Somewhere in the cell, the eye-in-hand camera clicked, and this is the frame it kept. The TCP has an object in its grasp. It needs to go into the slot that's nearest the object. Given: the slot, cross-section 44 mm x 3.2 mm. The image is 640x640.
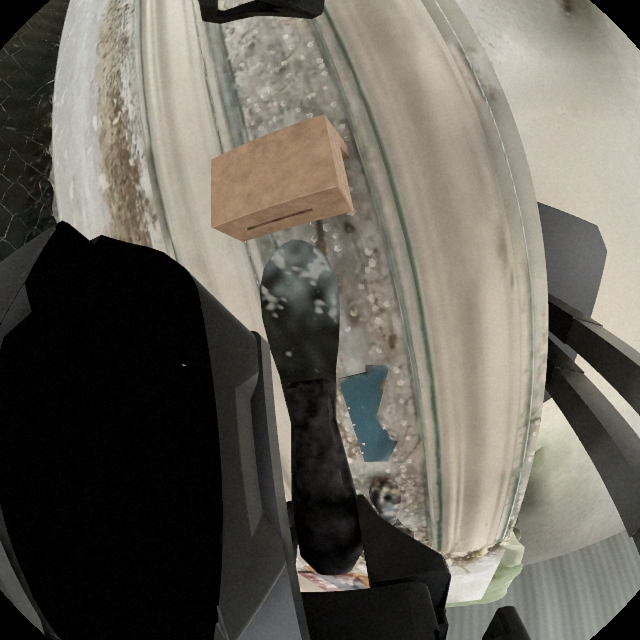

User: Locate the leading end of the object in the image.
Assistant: (293, 239)

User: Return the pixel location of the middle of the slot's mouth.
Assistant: (277, 219)

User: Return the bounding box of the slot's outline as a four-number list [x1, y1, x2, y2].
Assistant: [243, 208, 313, 230]

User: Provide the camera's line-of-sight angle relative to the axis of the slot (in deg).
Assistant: 65

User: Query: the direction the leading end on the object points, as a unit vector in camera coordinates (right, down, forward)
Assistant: [-0.12, -0.95, 0.30]

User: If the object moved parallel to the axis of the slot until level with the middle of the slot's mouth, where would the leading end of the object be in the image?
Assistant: (290, 220)

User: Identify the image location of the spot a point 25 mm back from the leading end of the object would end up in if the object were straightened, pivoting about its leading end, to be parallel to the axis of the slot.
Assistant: (298, 281)

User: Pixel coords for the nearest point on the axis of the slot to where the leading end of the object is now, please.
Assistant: (279, 239)

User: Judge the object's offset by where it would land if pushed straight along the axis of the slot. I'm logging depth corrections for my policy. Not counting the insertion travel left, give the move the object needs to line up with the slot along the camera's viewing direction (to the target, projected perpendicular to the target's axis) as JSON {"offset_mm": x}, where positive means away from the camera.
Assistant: {"offset_mm": -2.9}

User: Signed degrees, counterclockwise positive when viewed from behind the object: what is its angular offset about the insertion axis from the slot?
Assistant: -14

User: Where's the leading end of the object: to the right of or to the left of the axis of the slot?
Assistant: right

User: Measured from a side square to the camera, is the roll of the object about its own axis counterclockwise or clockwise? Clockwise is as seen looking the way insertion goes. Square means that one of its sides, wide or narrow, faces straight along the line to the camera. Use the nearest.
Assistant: counterclockwise

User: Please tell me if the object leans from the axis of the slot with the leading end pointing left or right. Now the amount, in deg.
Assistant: 2 degrees right

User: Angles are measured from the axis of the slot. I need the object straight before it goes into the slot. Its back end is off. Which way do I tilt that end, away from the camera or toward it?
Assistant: Away from the camera.

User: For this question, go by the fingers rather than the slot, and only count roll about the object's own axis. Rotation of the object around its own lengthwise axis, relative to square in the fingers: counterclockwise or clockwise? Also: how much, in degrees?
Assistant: 1 degree clockwise
